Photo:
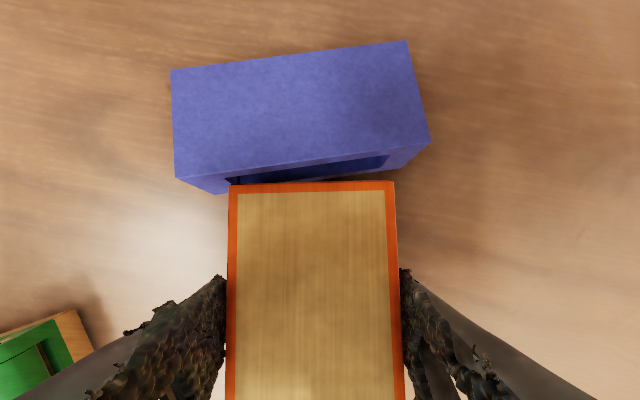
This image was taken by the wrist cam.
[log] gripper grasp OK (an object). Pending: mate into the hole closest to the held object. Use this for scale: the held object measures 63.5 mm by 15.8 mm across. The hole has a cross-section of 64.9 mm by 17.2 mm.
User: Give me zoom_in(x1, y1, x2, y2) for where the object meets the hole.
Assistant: zoom_in(160, 30, 530, 400)
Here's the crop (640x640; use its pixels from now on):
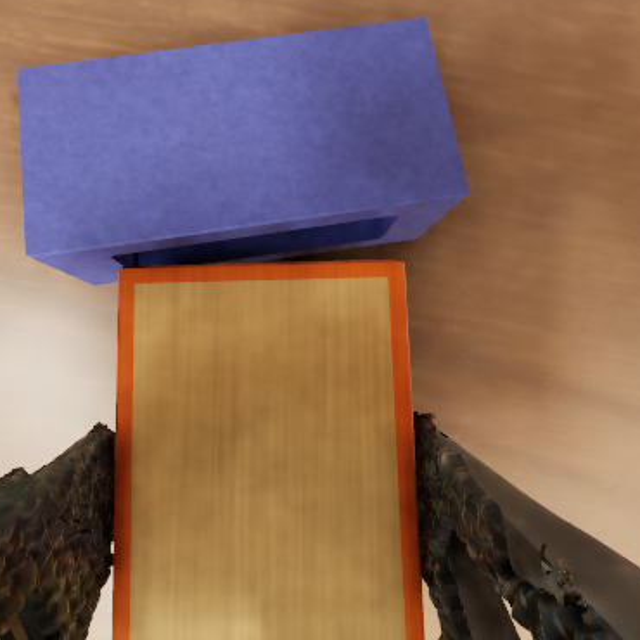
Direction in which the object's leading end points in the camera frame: [-0.02, -0.99, 0.10]
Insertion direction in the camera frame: [-0.15, -0.97, 0.17]
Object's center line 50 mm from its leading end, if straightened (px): (295, 489)
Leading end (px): (262, 268)
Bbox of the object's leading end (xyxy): [116, 258, 405, 276]
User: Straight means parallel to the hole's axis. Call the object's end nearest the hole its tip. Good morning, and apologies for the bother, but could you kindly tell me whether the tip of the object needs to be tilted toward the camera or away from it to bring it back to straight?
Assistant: Away
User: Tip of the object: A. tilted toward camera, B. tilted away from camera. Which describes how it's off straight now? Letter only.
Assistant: A
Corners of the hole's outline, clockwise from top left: (109, 256), (401, 214), (380, 238), (135, 274)
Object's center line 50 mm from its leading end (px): (266, 486)
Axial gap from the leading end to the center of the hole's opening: 5.4 mm
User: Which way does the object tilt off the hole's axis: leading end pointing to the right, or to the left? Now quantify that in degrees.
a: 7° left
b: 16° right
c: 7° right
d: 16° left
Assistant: c
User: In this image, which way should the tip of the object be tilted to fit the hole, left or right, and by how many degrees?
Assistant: Left, 7 degrees
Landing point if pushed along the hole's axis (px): (258, 246)
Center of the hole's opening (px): (258, 246)
